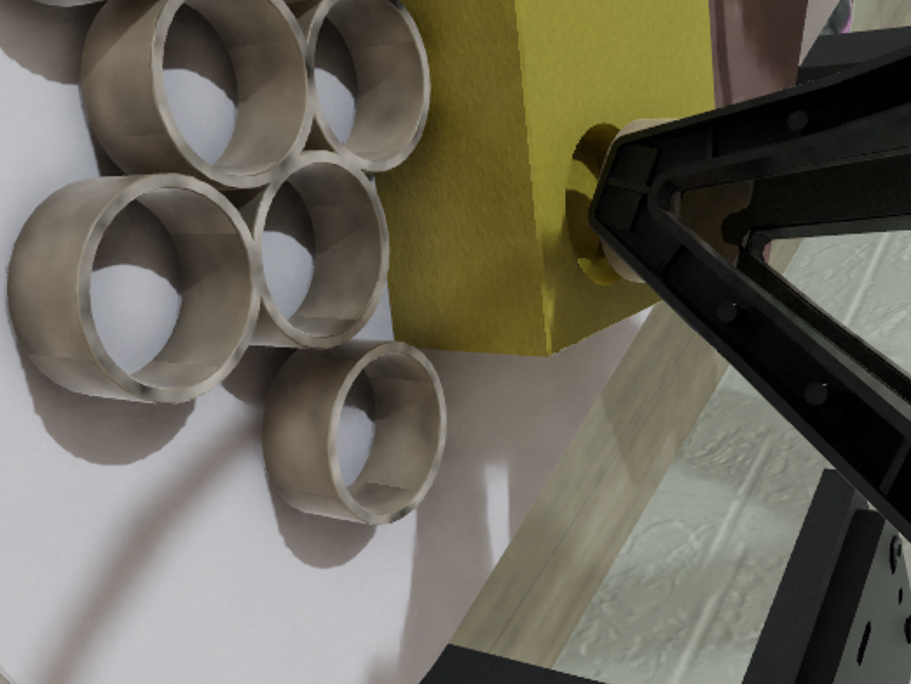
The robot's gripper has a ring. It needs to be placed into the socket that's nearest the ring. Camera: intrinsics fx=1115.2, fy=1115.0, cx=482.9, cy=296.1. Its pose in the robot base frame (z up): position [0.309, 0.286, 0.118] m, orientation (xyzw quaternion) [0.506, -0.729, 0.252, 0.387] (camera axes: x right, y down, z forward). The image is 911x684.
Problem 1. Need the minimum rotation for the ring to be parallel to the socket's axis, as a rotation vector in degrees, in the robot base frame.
[5, 2, 0]

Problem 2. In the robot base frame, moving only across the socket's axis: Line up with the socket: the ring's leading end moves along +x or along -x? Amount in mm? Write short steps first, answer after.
Move down in the image ≈ 0.5 mm, along [-0.96, 0.29, 0.00]
Move farther from the camera ≈ 0.9 mm, along [-0.29, -0.96, 0.00]
x: 0.5 × -0.96 + 0.9 × -0.29 = -0.7 mm
=> -x, 0.7 mm

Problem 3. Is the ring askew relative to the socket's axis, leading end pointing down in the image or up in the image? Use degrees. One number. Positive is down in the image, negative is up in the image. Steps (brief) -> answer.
Leading end at (641, 200)
10 mm back along its center line: (697, 203)
If it were straight, that would be at (700, 199)
The difference has a component of 4.1 px down in the image
At about 6.59 px/mm, that's 4.1 / 6.59 = 0.6 mm
Its rear end leans asin(0.6 / 10) = 3° that way, so its leading end points up in the image
=> -3

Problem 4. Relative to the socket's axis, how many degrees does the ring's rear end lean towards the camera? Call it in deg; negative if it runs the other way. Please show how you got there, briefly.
Leading end at (641, 200)
10 mm back along its center line: (697, 203)
If it were straight, that would be at (700, 199)
The difference has a component of 1.9 px closer to the camera
At about 2.73 px/mm, that's 1.9 / 2.73 = 0.7 mm
Its rear end leans asin(0.7 / 10) = 4° that way, so its leading end points farther from the camera
=> 4

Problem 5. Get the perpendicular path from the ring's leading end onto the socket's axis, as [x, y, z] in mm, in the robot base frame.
[-0.7, -0.7, 0.0]

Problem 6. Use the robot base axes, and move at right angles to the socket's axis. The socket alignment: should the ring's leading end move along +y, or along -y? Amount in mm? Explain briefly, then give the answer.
Move down in the image ≈ 0.5 mm, along [-0.96, 0.29, 0.00]
Move farther from the camera ≈ 0.9 mm, along [-0.29, -0.96, 0.00]
y: 0.5 × 0.29 + 0.9 × -0.96 = -0.7 mm
=> -y, 0.7 mm

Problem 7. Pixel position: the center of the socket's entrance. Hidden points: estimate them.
(607, 204)

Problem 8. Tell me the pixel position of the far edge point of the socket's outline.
(644, 203)

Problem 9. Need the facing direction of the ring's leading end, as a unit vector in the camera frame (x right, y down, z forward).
[-0.78, -0.09, 0.62]

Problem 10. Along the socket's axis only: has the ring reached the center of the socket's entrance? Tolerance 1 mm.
no

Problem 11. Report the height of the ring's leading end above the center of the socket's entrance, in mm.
6.6 mm

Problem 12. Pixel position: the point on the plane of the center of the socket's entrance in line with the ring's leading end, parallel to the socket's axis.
(604, 201)

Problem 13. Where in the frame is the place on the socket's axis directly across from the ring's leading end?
(643, 203)
